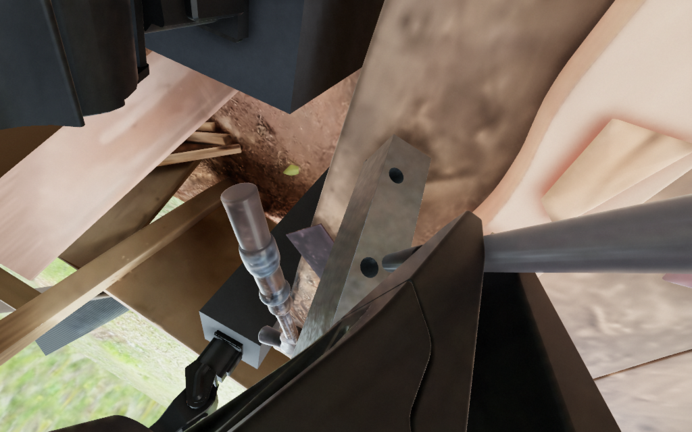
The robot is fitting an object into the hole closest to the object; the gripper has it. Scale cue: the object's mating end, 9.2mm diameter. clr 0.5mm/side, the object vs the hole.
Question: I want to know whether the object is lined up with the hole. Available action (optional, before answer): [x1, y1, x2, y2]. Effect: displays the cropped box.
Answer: [350, 220, 450, 320]
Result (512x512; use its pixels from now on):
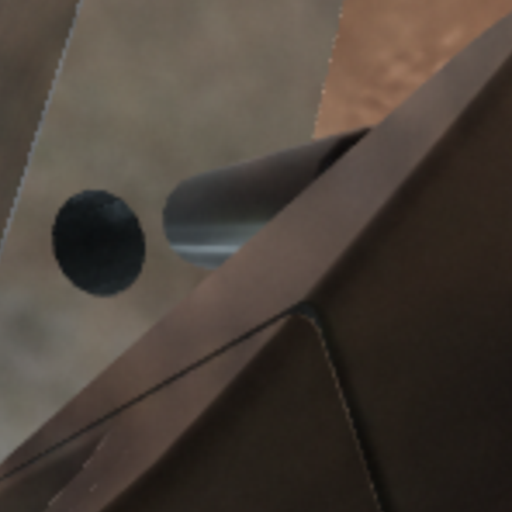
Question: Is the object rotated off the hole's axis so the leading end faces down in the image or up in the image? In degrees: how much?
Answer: 3° up
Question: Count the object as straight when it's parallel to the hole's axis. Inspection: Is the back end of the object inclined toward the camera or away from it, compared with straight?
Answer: The back end is inclined 20° toward the camera.
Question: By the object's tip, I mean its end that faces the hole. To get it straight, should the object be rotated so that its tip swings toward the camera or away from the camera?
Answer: Toward the camera
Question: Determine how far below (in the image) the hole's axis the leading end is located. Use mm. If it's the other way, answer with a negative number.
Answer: 1
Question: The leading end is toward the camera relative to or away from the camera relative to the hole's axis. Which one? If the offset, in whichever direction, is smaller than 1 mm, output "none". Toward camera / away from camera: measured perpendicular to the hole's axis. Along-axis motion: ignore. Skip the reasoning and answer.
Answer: away
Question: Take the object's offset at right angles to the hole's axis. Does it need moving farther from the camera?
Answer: No.
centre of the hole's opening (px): [99, 242]
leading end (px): [204, 220]
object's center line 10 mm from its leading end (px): [236, 218]
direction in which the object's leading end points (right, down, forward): [-0.12, 0.18, 0.98]
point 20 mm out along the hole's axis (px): [215, 203]
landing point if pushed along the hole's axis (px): [129, 244]
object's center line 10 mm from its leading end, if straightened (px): [269, 199]
